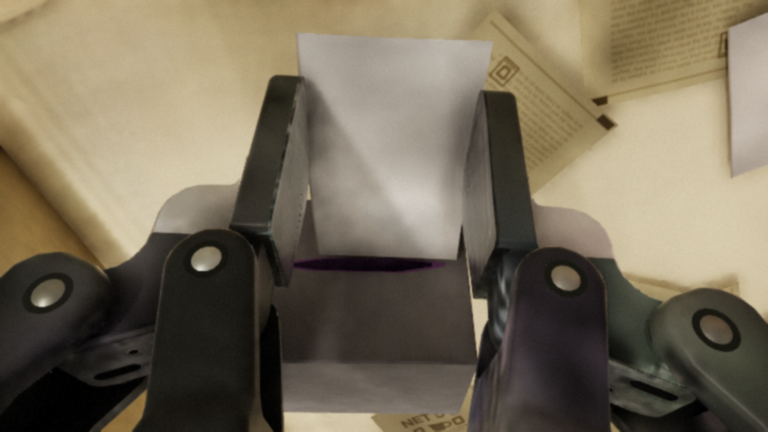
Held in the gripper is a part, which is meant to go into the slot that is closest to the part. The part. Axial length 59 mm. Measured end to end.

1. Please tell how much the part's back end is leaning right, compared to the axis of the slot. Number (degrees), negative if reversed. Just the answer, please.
3.2

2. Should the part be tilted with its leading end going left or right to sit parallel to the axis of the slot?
Right

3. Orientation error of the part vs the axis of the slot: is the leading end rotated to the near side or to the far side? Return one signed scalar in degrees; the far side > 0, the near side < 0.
-13.8

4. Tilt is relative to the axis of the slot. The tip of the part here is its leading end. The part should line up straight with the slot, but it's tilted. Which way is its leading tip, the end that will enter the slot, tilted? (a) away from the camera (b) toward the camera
b

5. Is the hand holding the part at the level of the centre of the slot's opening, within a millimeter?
Yes

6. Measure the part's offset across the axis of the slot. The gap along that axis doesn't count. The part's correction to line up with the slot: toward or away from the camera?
Toward

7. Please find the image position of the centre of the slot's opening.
(360,264)

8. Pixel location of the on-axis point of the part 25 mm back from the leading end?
(388,181)

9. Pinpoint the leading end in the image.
(387,257)

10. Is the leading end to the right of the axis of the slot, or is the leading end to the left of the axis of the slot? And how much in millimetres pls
7.3 mm right

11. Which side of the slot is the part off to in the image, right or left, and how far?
Right, 7.3 mm

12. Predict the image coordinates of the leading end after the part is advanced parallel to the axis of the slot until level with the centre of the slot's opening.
(387,259)

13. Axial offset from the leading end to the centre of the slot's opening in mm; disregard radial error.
1.0 mm
